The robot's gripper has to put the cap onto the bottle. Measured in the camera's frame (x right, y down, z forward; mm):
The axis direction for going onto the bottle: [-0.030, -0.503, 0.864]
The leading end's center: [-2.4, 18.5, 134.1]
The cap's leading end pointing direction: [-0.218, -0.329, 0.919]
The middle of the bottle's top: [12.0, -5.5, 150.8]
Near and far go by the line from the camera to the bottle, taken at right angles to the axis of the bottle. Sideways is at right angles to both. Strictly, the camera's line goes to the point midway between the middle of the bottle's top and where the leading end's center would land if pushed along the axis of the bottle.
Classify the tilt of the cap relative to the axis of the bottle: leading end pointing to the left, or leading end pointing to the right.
left
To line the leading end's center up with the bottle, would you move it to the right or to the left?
right
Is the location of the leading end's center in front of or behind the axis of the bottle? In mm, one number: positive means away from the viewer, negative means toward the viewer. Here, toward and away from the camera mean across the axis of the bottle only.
10.6
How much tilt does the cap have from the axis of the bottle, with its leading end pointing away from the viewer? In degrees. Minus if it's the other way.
9
